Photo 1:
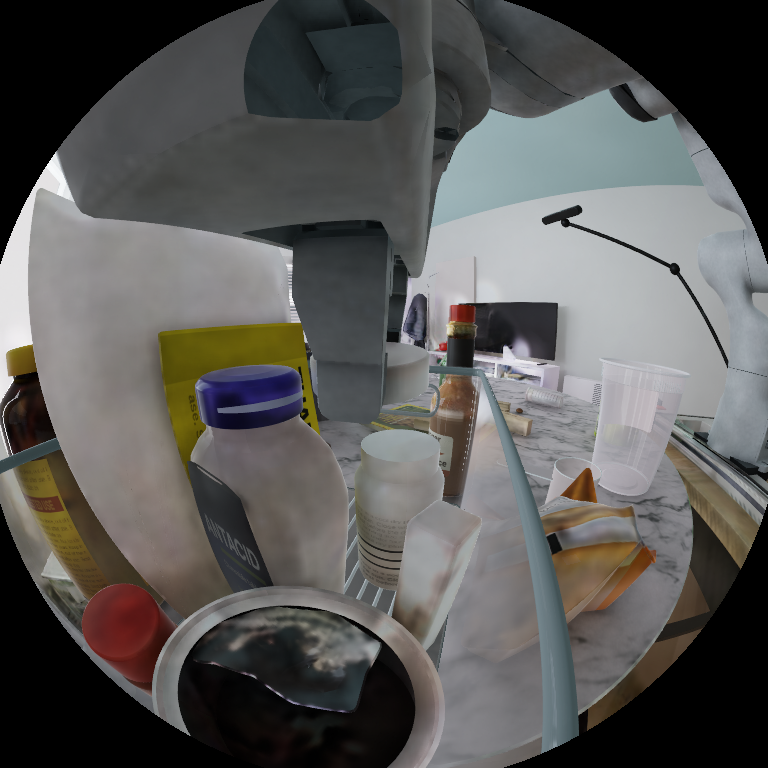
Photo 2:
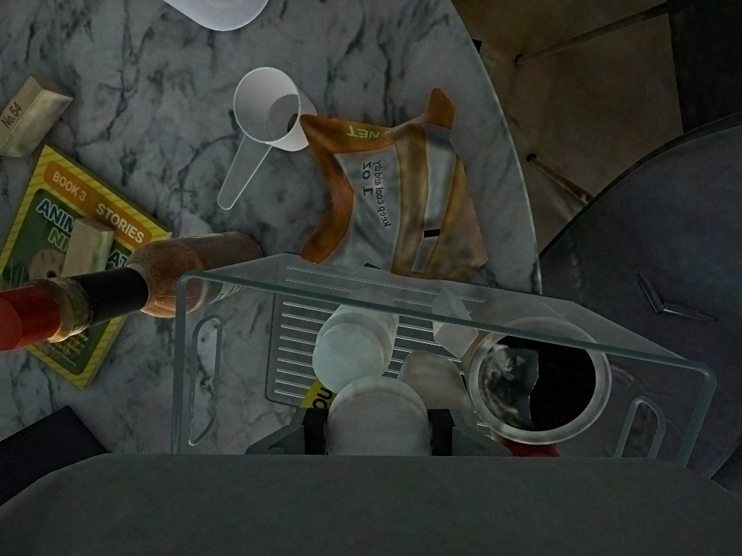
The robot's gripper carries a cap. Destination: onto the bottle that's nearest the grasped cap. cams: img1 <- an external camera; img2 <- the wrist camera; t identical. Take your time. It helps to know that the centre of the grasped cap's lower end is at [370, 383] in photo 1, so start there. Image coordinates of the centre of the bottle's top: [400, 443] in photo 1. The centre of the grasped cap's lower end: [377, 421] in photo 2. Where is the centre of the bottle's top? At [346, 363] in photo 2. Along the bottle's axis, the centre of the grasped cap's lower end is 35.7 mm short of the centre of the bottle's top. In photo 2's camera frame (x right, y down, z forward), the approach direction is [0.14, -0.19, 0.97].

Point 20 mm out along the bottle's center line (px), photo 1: [401, 406]
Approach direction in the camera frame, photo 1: [-0.01, 0.98, 0.20]
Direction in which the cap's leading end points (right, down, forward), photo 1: [0.02, 0.94, 0.33]
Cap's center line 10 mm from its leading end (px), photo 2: [377, 435]
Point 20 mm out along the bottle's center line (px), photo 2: [338, 379]
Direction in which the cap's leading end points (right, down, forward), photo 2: [0.01, -0.20, 0.98]
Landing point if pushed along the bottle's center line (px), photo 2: [385, 384]
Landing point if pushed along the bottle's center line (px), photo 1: [370, 462]
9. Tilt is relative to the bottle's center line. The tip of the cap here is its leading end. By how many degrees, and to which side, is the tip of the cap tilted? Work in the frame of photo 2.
7° to the left
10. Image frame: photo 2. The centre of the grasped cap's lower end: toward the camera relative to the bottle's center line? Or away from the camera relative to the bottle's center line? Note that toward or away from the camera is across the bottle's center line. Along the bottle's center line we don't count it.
Away
